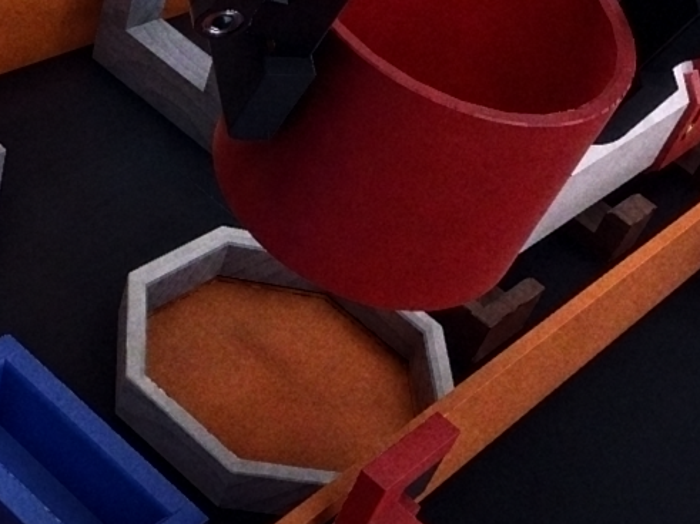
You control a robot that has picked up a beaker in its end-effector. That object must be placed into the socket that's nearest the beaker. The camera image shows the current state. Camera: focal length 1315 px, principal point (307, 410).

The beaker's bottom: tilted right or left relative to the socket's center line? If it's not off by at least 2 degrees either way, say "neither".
left

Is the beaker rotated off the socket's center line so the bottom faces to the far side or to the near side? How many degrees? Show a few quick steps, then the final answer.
If it were straight, the beaker would be seen about 55° from end-on
It's seen about 50° from end-on
Its rear end leans 55 - 50 = 5° to the near side, so its bottom points to the far side
Final answer: 5 degrees to the far side

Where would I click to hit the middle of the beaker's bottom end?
(368, 185)

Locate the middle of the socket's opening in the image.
(295, 348)

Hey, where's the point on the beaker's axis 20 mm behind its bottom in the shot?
(412, 100)

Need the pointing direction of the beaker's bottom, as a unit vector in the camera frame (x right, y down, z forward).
[-0.32, 0.56, 0.76]

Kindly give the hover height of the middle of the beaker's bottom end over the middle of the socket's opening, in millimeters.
41.7

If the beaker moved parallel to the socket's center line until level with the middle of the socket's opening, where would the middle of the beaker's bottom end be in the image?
(299, 350)

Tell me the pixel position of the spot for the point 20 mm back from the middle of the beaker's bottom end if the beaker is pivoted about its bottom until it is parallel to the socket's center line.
(408, 91)

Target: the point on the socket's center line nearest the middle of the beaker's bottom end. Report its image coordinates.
(364, 183)
